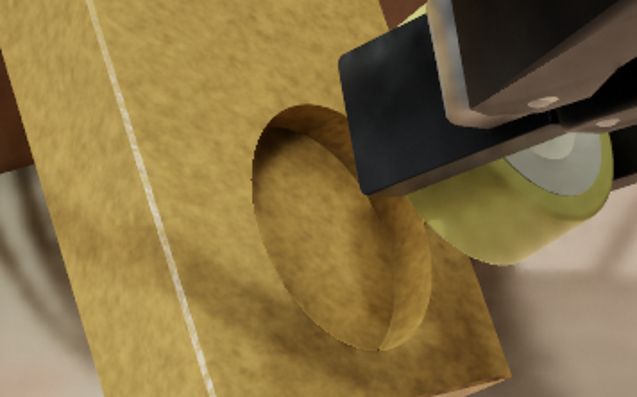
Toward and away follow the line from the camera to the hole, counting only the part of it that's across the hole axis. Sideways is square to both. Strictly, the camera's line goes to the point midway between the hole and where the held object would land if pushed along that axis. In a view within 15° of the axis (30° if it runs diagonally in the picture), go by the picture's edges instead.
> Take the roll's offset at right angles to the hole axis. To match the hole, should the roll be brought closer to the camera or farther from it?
Closer
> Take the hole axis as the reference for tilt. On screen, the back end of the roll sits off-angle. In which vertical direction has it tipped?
Up
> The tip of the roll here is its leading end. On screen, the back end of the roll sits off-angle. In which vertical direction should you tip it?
Down
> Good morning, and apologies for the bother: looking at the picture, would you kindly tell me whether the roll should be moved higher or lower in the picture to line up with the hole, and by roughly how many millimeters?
Lower, by 2 mm
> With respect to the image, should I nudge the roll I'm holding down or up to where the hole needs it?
down
